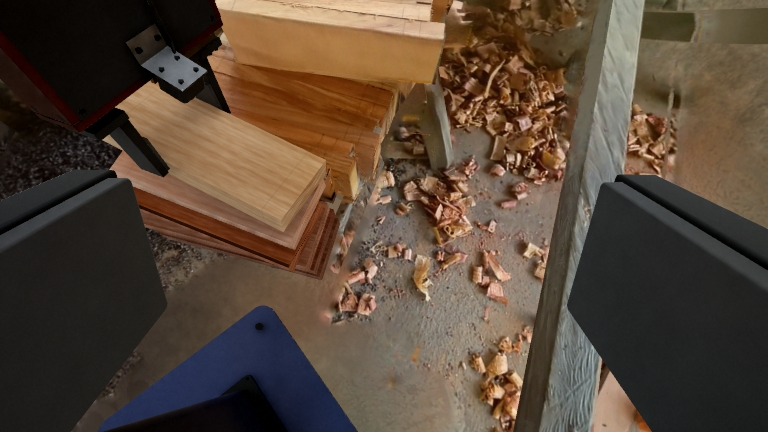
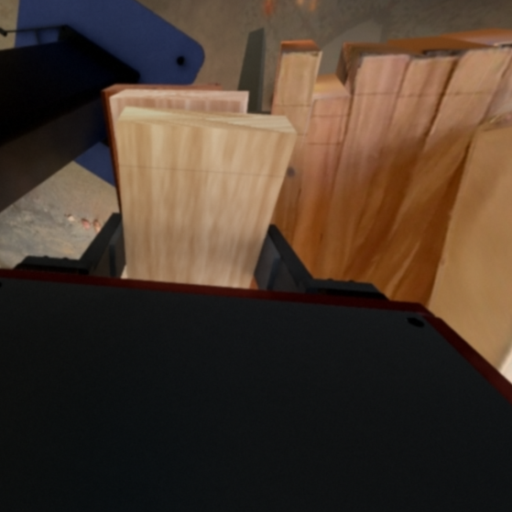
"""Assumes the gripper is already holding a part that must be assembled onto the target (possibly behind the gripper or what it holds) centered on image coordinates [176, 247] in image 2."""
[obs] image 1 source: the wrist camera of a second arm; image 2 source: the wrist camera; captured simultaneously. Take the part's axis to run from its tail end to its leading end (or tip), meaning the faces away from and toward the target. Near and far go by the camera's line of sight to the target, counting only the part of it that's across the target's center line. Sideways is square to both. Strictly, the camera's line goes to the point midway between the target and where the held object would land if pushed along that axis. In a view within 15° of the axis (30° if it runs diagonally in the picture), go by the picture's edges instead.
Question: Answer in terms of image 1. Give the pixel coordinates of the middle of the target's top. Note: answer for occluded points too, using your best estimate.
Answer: (215, 174)
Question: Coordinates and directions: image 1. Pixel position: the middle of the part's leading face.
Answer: (215, 157)
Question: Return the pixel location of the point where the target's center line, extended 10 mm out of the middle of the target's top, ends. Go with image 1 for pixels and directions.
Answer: (211, 170)
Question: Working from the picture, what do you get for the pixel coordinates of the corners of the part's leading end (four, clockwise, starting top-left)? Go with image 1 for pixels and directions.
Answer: (99, 138), (157, 92), (325, 174), (283, 232)
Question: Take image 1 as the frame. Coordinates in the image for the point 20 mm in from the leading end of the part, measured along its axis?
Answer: (210, 143)
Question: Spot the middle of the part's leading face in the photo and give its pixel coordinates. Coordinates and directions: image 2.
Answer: (187, 263)
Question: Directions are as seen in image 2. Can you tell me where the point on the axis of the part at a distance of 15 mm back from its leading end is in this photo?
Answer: (187, 280)
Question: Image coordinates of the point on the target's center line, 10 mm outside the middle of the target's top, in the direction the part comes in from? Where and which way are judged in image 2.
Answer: (172, 256)
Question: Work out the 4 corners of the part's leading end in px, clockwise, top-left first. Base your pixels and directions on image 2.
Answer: (125, 106), (285, 115), (220, 347), (137, 340)
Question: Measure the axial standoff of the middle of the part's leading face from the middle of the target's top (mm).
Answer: 15.2 mm
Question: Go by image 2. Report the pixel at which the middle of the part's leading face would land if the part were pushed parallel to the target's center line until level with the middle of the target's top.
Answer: (193, 250)
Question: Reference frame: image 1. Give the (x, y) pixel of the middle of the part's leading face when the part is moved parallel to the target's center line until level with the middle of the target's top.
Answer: (221, 164)
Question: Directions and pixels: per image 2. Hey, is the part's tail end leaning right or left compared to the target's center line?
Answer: right
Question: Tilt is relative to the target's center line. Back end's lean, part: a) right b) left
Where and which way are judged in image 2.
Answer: a
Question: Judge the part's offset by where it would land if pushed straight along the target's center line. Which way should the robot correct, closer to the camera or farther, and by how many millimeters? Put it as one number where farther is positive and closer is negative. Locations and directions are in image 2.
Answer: +3.7 mm
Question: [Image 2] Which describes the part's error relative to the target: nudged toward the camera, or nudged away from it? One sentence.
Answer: It's nudged toward the camera.
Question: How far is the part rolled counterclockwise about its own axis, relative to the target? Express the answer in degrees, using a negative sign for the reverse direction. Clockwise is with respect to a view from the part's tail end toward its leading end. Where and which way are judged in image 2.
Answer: -5
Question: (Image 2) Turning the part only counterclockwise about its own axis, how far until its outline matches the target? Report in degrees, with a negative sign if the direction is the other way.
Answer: +5
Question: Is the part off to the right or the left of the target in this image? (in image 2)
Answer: The right
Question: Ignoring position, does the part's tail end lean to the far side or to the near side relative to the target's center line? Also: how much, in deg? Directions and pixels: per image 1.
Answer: far side, 3°
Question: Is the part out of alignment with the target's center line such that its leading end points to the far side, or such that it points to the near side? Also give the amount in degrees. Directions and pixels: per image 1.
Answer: near side, 3°
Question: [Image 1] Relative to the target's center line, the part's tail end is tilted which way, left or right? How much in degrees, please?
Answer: right, 13°
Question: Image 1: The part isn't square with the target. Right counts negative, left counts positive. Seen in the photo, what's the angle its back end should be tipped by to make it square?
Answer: 13°
